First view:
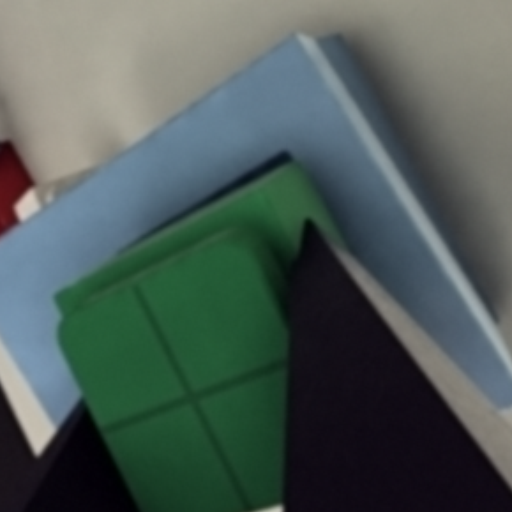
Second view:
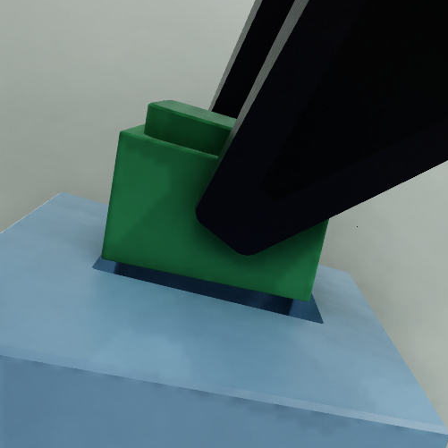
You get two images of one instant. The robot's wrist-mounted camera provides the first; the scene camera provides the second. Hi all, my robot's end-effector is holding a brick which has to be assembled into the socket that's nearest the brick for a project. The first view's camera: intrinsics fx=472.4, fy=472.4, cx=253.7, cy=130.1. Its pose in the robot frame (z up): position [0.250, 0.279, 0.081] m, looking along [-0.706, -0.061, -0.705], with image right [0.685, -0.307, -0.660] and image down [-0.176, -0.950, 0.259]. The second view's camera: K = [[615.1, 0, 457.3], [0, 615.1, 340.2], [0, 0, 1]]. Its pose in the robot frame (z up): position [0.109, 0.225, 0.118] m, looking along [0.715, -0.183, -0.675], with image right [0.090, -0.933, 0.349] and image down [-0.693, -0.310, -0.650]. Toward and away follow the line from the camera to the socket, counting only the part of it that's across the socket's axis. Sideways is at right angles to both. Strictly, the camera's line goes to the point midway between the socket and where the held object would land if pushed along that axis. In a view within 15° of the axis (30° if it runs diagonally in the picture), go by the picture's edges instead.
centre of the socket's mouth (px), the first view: (253, 299)
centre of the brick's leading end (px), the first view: (258, 297)
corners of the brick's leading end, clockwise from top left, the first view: (132, 245), (298, 157), (407, 358), (223, 422)
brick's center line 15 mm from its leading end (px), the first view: (223, 350)
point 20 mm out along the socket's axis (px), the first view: (209, 383)
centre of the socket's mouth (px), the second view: (218, 268)
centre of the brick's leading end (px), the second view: (217, 257)
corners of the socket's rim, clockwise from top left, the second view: (125, 220), (302, 269), (324, 324), (90, 268)
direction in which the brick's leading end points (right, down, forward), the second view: [-0.30, 0.91, 0.28]
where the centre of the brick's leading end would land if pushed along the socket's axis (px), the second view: (215, 265)
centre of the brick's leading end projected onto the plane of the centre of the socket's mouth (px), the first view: (261, 292)
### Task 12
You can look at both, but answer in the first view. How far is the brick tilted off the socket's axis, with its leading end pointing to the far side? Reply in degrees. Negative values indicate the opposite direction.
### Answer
+1
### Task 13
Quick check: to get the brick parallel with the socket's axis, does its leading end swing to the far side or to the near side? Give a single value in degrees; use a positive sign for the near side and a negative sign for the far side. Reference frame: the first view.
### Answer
+1
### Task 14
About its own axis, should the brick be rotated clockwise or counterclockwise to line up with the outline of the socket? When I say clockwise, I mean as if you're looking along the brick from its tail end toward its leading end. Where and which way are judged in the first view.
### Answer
counterclockwise
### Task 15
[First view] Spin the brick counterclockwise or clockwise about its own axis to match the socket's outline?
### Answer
counterclockwise
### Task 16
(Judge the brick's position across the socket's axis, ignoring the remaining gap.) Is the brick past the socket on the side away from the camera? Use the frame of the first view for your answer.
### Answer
No
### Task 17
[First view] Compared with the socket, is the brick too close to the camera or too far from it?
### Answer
Too close
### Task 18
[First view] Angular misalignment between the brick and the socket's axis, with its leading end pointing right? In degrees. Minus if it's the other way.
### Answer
+3
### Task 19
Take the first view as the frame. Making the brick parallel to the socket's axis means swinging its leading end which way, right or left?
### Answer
left
